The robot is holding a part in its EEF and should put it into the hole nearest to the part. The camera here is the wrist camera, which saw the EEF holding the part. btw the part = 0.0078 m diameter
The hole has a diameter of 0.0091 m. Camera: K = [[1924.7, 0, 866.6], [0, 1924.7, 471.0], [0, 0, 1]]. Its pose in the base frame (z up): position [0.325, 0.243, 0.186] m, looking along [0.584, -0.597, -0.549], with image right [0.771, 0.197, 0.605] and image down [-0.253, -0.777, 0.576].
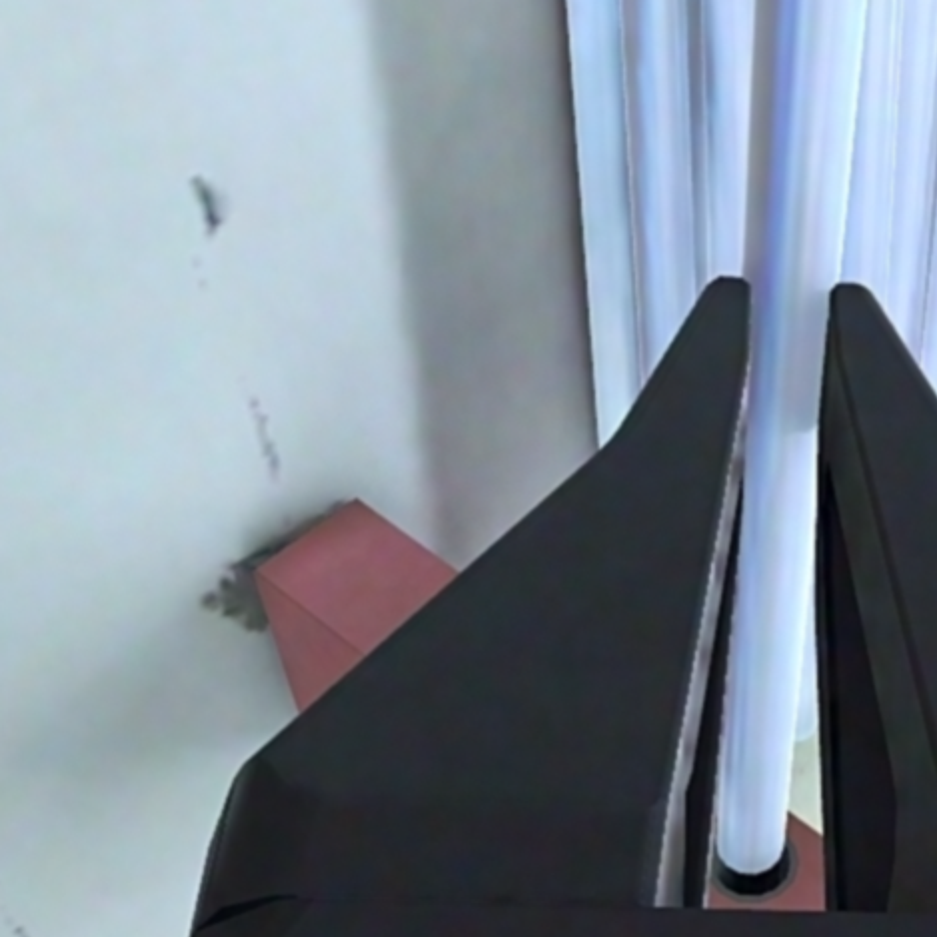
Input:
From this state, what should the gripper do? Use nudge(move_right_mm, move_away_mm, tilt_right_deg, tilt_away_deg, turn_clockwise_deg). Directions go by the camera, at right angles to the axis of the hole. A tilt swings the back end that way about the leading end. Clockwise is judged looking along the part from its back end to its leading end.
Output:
nudge(0.2, -0.2, -4, 5, 0)
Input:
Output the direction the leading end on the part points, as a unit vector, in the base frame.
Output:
[0.22, -0.97, -0.10]
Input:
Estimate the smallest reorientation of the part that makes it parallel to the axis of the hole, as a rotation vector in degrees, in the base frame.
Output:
[-6, -1, 0]
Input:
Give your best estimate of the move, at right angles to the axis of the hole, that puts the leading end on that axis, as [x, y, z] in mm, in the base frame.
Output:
[0.1, 0.0, 0.2]
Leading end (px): (749, 845)
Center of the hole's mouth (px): (752, 862)
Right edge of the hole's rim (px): (791, 860)
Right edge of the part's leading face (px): (783, 844)
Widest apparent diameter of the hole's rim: 77 px
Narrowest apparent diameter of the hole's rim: 65 px
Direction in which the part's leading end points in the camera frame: [-0.08, 0.64, 0.77]
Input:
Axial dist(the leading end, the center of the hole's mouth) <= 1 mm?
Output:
No
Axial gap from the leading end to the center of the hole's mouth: 3 mm
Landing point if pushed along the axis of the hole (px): (750, 861)
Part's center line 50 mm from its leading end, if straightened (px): (734, 557)
